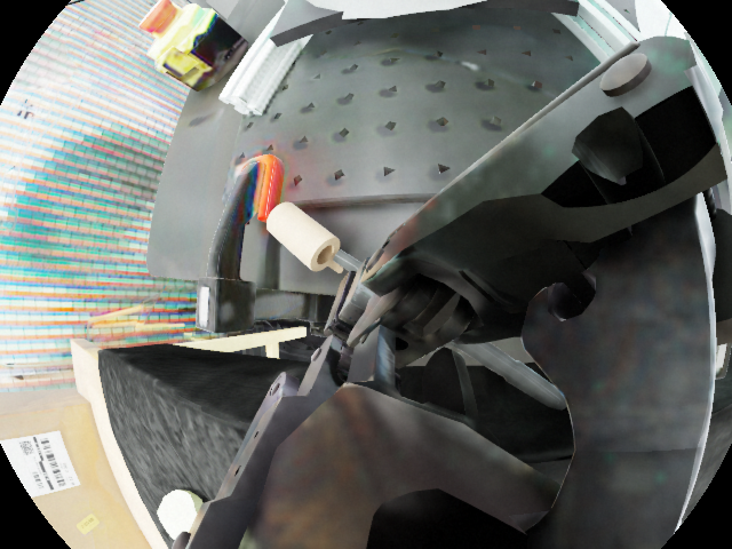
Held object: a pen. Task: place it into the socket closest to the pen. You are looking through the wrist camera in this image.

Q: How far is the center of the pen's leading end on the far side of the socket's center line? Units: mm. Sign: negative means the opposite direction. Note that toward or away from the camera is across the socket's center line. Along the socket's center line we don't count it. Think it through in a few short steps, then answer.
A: Leading end at (337, 255), socket at (325, 255)
Gap along the axis ≈ 3.1 mm
Pushed straight in, it lands at (332, 251)
Its miss has a component of 2.7 px to the far side
Scale that way ≈ 1.08 px/mm
Offset = 2.7 / 1.08 = 2.5 mm
=> 2.5

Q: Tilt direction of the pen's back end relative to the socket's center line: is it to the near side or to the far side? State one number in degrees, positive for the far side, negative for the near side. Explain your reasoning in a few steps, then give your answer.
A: If it were straight, the pen would be seen about 64° from end-on
It's seen about 76° from end-on
Its back end leans 76 - 64 = 12° to the far side, so its leading end points to the near side
=> 12
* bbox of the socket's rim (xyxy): [316, 245, 334, 264]
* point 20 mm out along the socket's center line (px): (359, 282)
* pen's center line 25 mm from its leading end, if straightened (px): (380, 290)
